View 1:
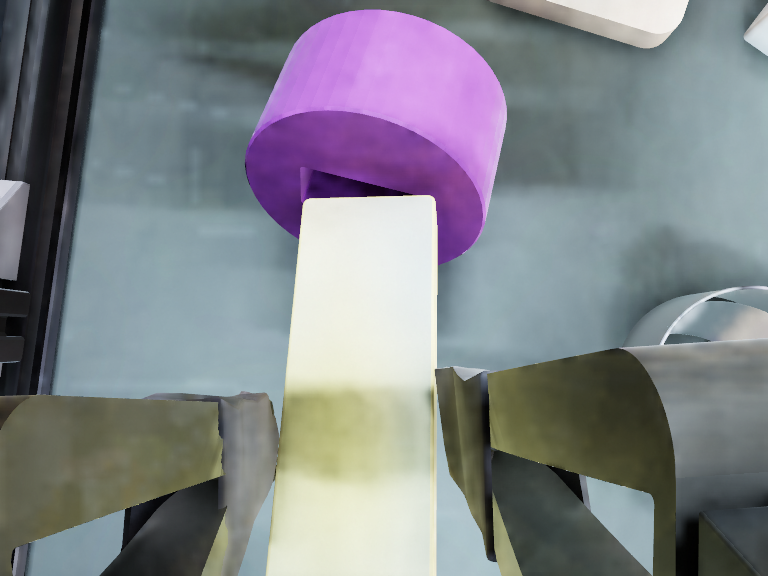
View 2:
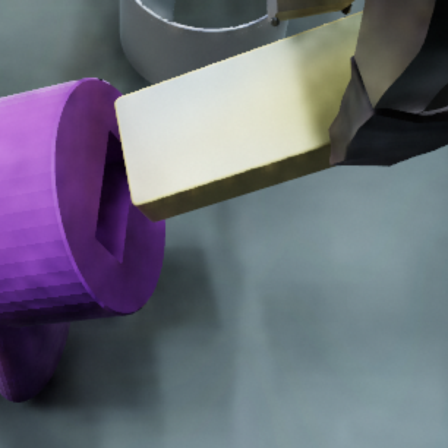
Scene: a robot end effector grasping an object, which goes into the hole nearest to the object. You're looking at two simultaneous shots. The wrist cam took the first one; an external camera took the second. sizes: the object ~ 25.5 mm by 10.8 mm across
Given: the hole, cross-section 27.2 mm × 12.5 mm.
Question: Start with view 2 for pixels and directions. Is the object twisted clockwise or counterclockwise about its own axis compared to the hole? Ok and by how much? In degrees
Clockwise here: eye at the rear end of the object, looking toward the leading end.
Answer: 10° counterclockwise

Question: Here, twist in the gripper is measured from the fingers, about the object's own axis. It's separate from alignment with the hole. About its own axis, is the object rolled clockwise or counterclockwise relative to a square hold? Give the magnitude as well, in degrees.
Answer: 5° counterclockwise

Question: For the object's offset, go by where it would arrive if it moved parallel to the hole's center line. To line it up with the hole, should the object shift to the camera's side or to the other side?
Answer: the other side

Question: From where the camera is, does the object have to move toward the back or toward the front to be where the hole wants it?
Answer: back

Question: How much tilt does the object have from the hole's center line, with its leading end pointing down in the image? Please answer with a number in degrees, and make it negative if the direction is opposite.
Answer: 8

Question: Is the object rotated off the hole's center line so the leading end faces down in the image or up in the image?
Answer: Down

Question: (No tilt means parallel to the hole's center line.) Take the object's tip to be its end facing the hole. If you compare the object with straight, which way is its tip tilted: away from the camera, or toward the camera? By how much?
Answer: Toward the camera, 10 degrees

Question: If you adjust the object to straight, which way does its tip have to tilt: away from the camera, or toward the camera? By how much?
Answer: Away from the camera, 10 degrees

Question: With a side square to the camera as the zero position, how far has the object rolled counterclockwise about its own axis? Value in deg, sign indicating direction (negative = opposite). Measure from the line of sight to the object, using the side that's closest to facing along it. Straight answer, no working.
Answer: -29

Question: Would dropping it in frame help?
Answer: Yes

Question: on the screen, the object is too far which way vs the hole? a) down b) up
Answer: b
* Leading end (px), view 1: (371, 210)
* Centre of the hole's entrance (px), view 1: (362, 200)
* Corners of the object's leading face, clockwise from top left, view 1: (302, 197), (435, 193), (437, 223), (313, 226)
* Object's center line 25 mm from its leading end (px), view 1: (365, 327)
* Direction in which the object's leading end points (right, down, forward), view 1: [0.04, -0.90, 0.44]
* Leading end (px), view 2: (131, 161)
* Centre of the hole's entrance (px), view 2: (115, 196)
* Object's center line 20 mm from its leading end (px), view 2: (221, 131)
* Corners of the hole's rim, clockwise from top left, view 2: (109, 128), (134, 158), (122, 264), (94, 238)
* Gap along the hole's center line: 7.0 mm
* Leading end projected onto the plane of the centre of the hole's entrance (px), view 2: (102, 167)
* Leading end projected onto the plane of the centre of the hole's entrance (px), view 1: (380, 183)

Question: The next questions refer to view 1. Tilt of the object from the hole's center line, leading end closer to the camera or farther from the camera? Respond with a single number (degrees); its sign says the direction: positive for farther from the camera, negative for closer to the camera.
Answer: -2

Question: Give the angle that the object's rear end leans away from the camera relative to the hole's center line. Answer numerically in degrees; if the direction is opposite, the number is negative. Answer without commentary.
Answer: 2
